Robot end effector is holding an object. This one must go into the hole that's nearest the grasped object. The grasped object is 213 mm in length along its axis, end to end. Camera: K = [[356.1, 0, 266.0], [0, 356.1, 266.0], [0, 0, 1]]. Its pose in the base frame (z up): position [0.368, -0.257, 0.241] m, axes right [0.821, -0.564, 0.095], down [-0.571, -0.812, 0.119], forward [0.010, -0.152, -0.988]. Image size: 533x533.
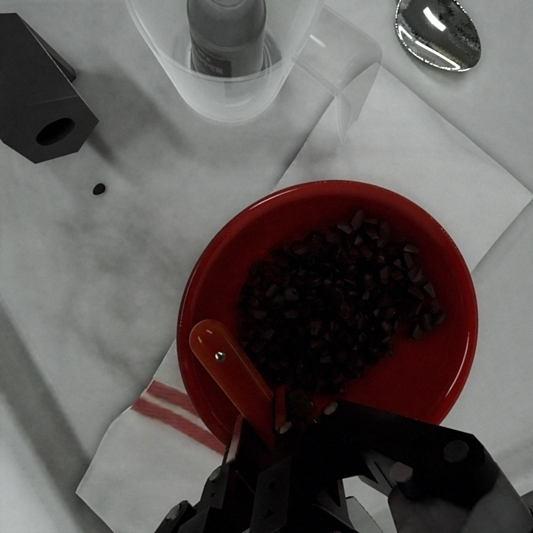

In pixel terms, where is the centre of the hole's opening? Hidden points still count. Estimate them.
(55, 131)
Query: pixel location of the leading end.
(197, 323)
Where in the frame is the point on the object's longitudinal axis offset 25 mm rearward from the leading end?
(231, 368)
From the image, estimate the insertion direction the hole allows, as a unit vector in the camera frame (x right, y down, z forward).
[-0.61, -0.79, 0.06]
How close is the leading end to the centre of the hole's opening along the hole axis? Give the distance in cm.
10.9 cm
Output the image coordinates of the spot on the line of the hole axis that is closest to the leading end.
(198, 322)
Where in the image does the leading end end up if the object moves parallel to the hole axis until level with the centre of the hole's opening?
(54, 132)
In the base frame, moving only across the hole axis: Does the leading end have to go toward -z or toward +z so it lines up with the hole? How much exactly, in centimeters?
0.0 cm
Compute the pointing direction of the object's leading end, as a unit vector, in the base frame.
[-0.01, 1.00, -0.06]
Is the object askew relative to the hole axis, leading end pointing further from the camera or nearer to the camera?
nearer
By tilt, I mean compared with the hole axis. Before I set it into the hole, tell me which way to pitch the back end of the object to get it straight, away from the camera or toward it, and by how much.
Toward the camera by 9.3°
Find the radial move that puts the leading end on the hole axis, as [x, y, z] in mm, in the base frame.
[0.5, 0.0, -0.1]
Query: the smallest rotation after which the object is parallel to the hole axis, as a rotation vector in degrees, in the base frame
[-9, 0, 2]
